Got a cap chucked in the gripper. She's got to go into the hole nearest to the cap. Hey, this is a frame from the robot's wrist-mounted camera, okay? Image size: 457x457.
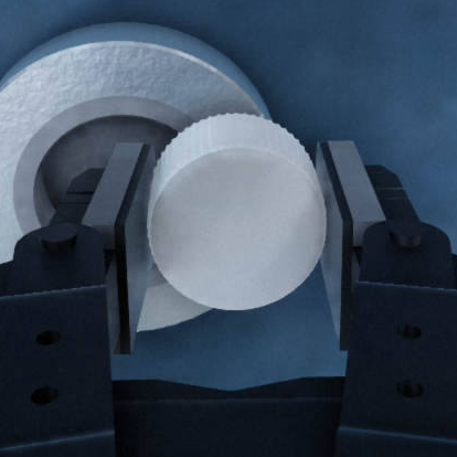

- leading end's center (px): x=234, y=192
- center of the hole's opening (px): x=124, y=197
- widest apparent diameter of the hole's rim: 180 px
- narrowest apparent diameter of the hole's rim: 158 px
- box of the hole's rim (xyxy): [33, 114, 212, 273]
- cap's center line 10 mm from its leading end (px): x=236, y=213
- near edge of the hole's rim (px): x=124, y=114
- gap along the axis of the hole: 7.3 mm
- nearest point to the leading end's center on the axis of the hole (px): x=121, y=215
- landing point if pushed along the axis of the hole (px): x=232, y=175
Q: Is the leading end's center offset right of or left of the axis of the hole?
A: right
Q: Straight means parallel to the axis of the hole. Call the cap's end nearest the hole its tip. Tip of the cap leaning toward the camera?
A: No
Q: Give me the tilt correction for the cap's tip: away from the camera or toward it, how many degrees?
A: Toward the camera, 6°
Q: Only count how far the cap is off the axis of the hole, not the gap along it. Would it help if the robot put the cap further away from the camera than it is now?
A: Yes
